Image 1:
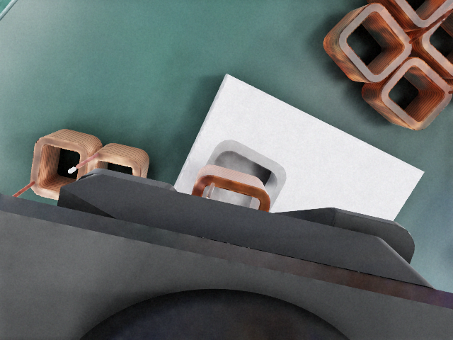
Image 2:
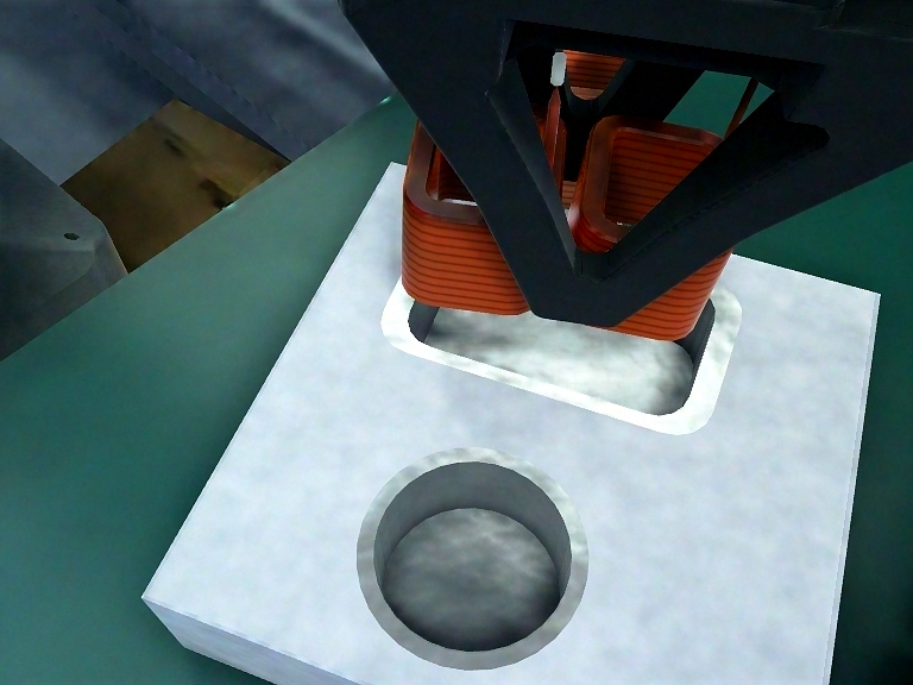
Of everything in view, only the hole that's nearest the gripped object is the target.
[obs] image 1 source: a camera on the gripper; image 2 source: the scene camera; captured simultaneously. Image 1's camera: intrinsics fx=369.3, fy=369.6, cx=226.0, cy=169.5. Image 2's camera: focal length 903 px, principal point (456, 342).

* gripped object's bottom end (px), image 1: (219, 226)
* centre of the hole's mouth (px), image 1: (226, 211)
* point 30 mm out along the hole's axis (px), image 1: (228, 239)
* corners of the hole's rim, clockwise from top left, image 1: (220, 145), (283, 174), (231, 271), (171, 246)
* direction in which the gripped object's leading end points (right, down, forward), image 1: [-0.02, -0.20, 0.98]
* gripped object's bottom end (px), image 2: (553, 259)
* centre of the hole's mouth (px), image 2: (561, 313)
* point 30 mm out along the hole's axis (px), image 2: (580, 205)
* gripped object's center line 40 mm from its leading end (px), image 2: (596, 80)
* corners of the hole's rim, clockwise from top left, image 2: (455, 216), (721, 290), (686, 426), (396, 336)
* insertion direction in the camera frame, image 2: [0.00, 0.56, 0.83]
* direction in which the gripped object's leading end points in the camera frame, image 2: [-0.07, 0.58, 0.81]
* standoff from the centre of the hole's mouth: 12 mm
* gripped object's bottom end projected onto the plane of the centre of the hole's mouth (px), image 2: (547, 299)
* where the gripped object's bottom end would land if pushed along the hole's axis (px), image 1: (219, 215)
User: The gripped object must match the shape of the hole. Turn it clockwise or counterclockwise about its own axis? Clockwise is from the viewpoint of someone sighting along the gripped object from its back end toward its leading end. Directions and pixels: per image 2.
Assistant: clockwise
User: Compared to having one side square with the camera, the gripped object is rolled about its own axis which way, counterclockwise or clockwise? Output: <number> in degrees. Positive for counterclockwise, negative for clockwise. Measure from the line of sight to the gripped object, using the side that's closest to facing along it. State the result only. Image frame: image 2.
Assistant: 6.2
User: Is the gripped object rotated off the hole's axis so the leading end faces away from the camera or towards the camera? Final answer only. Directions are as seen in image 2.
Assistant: towards
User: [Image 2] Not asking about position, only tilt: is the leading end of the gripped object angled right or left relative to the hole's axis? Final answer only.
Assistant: left
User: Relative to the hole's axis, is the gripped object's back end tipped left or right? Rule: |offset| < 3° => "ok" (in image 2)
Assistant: right
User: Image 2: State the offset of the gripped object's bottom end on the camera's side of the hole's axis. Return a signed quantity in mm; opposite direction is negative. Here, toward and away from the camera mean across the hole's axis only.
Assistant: -3
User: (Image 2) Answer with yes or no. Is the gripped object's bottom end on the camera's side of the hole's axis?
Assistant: no
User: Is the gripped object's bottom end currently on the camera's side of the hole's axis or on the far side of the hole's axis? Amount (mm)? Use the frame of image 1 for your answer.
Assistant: far side, 2 mm
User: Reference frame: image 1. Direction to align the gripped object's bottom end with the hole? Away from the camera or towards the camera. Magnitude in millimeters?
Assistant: towards, 2 mm
